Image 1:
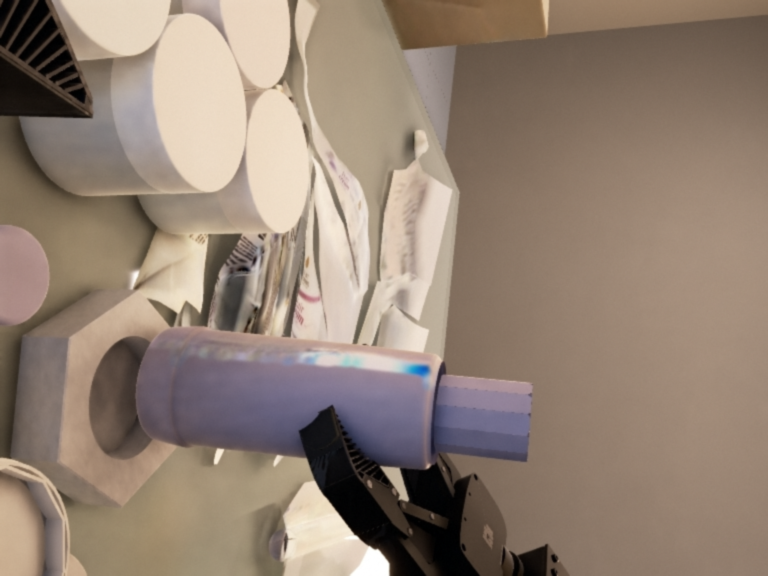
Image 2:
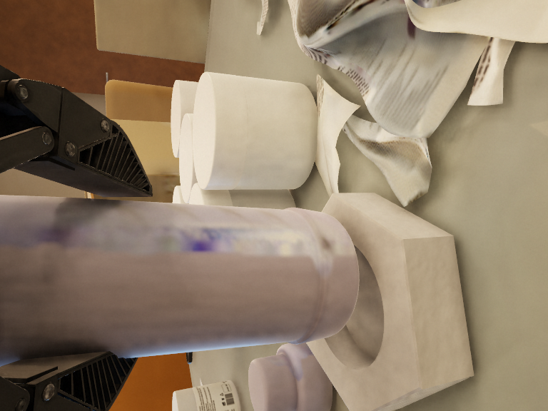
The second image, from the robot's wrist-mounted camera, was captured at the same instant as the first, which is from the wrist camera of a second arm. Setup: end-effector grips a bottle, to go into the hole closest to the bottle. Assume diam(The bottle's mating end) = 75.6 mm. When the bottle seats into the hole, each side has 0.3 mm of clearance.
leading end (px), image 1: (162, 382)
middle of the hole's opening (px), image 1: (131, 397)
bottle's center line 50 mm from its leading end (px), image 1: (235, 390)
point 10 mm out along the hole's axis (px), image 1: (144, 398)
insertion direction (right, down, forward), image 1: [-0.95, -0.01, 0.31]
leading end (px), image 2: (323, 272)
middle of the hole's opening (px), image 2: (343, 302)
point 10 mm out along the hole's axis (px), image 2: (328, 304)
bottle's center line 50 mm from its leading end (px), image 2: (247, 274)
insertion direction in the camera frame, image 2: [0.93, -0.02, 0.38]
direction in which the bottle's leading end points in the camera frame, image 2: [0.89, 0.07, 0.45]
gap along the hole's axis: 11.1 mm
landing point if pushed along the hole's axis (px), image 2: (339, 271)
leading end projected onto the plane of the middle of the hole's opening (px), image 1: (147, 381)
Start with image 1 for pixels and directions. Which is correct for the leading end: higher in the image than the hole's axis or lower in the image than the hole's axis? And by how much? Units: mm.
higher, 10.2 mm
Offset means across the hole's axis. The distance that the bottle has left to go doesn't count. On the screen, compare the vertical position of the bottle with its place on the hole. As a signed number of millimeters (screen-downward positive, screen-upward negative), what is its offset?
-10.2 mm
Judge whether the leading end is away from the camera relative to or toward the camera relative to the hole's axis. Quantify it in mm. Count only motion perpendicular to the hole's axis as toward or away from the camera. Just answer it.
away, 15.4 mm
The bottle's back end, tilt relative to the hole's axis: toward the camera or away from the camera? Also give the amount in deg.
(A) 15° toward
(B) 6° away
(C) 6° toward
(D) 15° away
B
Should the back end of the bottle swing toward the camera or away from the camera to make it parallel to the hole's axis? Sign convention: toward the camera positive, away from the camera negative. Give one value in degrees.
6
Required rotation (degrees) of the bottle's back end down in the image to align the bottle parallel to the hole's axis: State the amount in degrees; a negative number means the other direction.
-2
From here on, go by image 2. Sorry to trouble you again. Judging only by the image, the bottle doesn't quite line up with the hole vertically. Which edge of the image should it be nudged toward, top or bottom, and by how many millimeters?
Bottom, 18.4 mm
